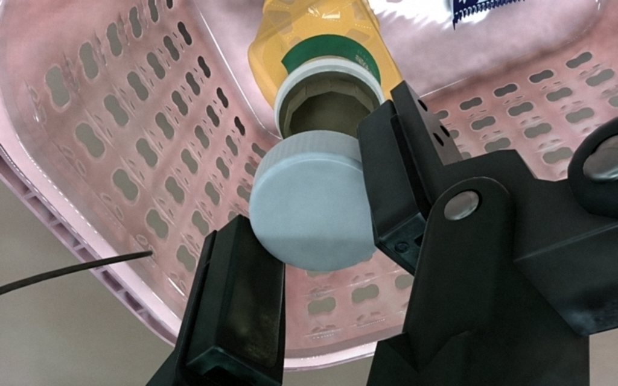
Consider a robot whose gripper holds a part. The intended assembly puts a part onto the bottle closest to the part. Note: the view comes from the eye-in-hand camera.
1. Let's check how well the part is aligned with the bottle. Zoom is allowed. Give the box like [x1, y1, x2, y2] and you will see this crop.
[200, 50, 470, 320]
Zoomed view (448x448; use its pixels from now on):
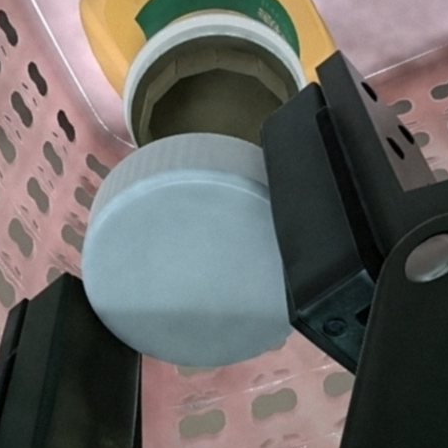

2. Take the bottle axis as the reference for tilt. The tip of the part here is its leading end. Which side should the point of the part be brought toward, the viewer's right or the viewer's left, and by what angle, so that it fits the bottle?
The viewer's left, 3.5°

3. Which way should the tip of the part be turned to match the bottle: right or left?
Left

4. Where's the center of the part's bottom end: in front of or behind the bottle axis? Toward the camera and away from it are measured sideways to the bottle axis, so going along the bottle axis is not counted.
In front

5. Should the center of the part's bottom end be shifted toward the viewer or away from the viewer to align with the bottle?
Away

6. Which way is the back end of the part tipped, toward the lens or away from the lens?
Toward the lens

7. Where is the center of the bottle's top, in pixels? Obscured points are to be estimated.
[218, 136]

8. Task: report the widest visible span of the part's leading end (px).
227 px

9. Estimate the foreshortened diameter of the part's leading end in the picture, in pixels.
194 px

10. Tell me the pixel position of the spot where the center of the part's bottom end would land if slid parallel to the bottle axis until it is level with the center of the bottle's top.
[197, 135]

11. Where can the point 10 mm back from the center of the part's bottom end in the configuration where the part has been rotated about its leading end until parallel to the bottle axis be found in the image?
[203, 272]
